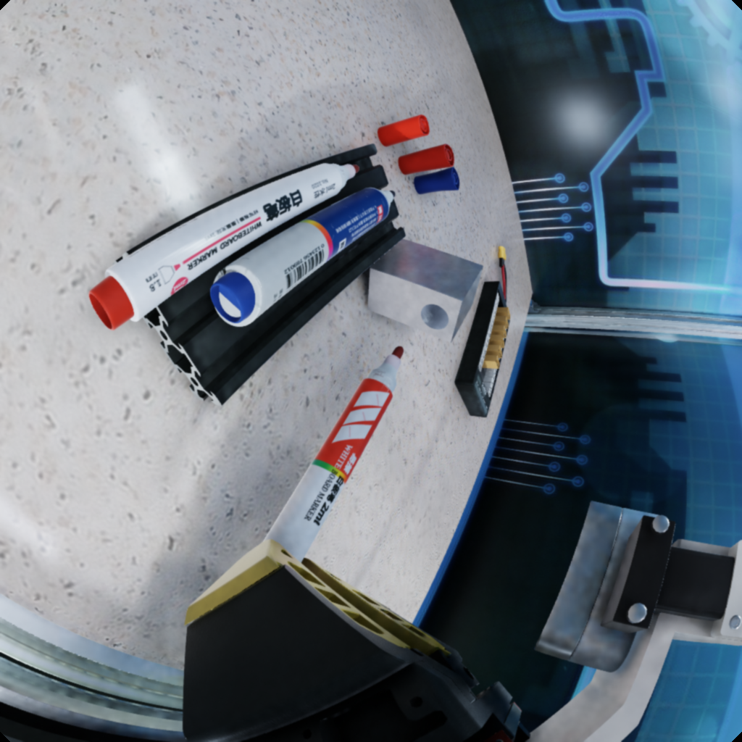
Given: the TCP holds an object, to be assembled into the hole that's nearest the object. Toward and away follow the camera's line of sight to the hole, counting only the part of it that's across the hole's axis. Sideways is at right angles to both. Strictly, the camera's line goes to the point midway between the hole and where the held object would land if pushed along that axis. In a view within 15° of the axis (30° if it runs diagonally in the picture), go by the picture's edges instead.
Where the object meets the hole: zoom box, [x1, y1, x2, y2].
[300, 230, 490, 420]
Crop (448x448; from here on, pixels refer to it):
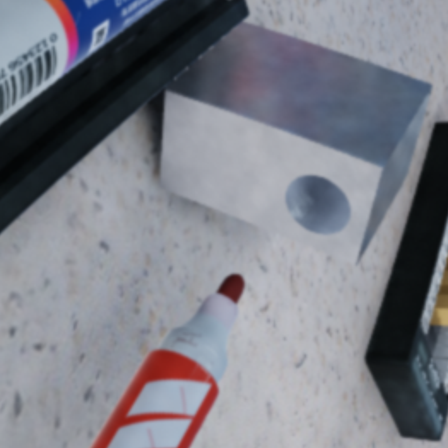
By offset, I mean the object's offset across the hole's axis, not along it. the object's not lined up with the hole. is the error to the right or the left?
to the left
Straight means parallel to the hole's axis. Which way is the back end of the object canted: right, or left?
It's canted right.
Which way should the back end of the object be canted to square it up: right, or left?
It should be canted left.
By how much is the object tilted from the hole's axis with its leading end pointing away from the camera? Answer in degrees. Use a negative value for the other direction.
-7
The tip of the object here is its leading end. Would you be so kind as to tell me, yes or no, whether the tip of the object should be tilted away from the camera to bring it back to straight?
Yes
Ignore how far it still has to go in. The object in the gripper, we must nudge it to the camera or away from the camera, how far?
Away from the camera, 1.3 mm.
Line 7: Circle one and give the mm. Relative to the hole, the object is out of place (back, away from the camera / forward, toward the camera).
Forward, toward the camera, 1.3 mm
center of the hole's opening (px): (317, 205)
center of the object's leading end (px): (239, 275)
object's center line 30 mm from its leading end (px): (172, 391)
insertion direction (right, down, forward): [0.48, -0.63, 0.60]
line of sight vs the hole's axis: 40 degrees
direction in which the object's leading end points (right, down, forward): [0.45, -0.74, 0.50]
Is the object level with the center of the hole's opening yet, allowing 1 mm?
no
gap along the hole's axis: 33.8 mm
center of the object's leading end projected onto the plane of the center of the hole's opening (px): (302, 189)
